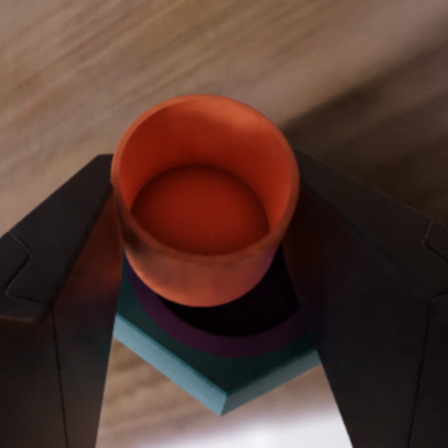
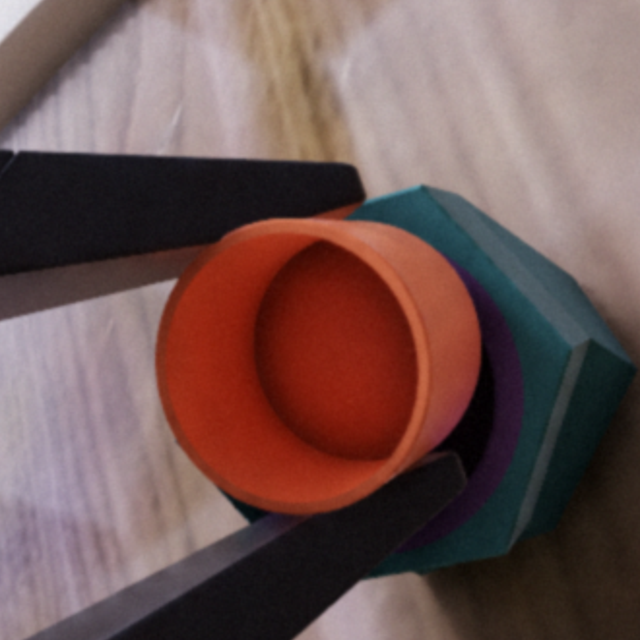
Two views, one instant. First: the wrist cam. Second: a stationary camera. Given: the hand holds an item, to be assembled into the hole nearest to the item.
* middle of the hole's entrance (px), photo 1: (227,246)
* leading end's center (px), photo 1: (197,230)
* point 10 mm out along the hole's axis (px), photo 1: (231,224)
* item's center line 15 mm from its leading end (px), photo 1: (201,197)
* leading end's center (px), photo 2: (363,347)
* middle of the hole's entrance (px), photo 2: (361,398)
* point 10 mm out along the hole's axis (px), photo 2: (337,407)
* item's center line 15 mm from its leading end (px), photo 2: (321,361)
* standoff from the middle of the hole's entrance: 2 mm
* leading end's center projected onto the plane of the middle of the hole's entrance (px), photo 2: (366,347)
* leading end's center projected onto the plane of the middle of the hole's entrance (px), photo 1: (197,233)
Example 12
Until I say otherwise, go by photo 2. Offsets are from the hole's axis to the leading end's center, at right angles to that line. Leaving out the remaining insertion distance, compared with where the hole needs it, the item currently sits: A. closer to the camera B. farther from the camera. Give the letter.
A
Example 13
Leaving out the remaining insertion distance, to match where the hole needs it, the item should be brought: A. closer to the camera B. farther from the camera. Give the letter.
B
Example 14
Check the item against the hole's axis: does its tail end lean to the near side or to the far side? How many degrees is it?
2 deg to the far side
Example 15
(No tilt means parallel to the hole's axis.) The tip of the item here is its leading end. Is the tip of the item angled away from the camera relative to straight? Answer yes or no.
no
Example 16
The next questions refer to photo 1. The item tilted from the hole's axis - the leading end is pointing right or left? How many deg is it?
1 deg left
